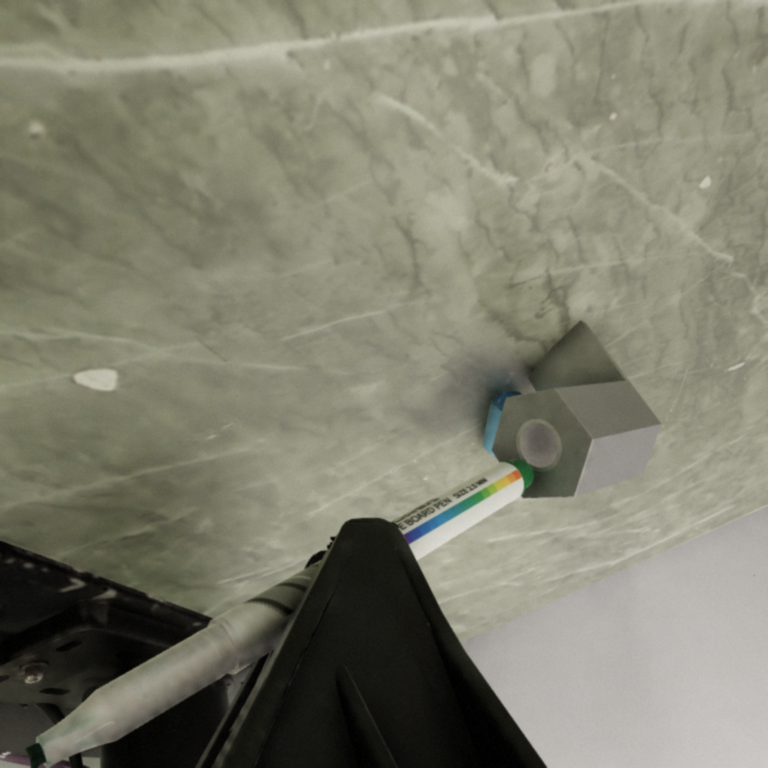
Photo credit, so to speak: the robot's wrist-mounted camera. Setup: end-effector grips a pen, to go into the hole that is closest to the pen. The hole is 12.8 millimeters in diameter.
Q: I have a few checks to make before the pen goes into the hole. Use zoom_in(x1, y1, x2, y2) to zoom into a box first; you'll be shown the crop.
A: zoom_in(430, 390, 620, 580)
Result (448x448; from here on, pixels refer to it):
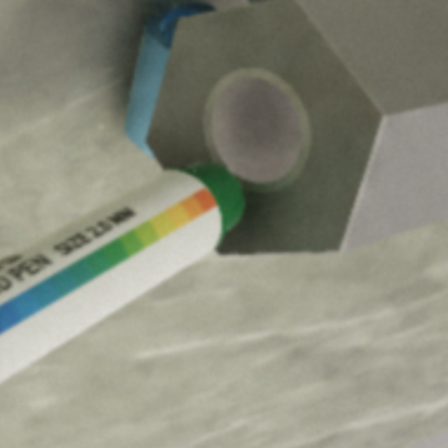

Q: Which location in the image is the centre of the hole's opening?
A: [255, 130]

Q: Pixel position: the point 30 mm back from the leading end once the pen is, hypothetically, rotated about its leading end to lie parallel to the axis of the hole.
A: [50, 236]

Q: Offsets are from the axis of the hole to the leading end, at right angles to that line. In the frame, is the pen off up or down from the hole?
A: down

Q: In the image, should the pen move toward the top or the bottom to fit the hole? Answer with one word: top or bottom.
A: top

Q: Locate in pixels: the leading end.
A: [214, 194]

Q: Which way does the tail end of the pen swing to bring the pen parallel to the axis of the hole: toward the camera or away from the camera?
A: Away

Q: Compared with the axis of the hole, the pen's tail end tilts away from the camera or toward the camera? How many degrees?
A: Toward, 2°

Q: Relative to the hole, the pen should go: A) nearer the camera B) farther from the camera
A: A

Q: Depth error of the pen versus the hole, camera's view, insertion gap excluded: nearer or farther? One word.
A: farther

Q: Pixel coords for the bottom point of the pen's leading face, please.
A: [227, 229]

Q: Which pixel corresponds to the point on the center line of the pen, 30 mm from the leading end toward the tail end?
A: [69, 278]

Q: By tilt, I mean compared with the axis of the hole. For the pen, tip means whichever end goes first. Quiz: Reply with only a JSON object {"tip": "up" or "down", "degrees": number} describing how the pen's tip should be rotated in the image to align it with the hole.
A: {"tip": "down", "degrees": 9}

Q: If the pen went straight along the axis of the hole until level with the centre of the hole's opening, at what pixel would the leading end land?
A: [223, 192]

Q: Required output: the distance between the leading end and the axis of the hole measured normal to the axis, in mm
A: 9.5 mm
